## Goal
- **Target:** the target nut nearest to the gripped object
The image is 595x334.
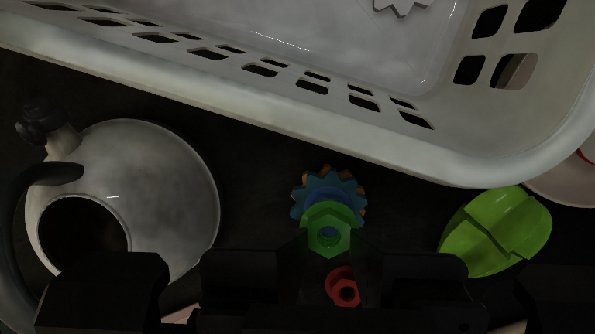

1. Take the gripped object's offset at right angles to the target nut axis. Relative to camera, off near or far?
Near

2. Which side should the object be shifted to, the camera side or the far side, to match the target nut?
The far side, 2.9 mm.

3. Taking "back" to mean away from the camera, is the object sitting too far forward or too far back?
too far forward
